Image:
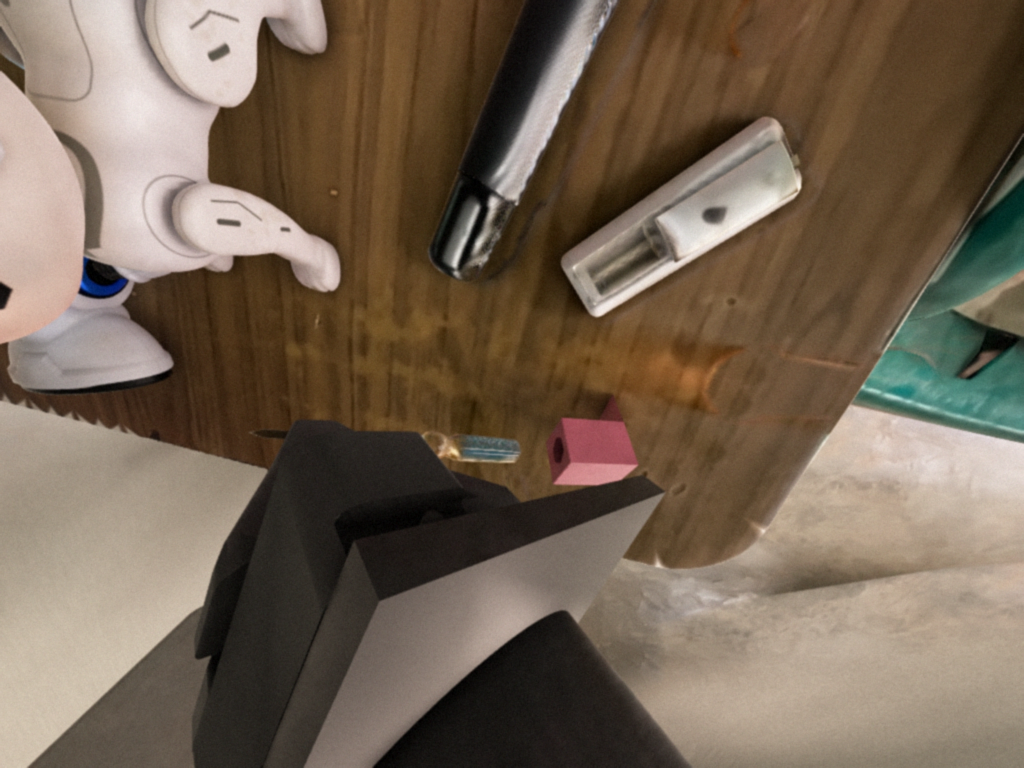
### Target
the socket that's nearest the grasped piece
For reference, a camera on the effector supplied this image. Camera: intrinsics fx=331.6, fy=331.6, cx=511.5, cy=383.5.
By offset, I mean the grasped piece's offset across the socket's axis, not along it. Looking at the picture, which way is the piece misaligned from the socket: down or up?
Down

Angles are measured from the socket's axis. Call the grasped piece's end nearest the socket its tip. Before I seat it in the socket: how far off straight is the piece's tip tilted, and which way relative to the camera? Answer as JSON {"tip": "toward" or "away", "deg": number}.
{"tip": "away", "deg": 28}

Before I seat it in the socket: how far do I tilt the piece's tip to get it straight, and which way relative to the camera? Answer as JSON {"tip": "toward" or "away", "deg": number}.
{"tip": "toward", "deg": 28}
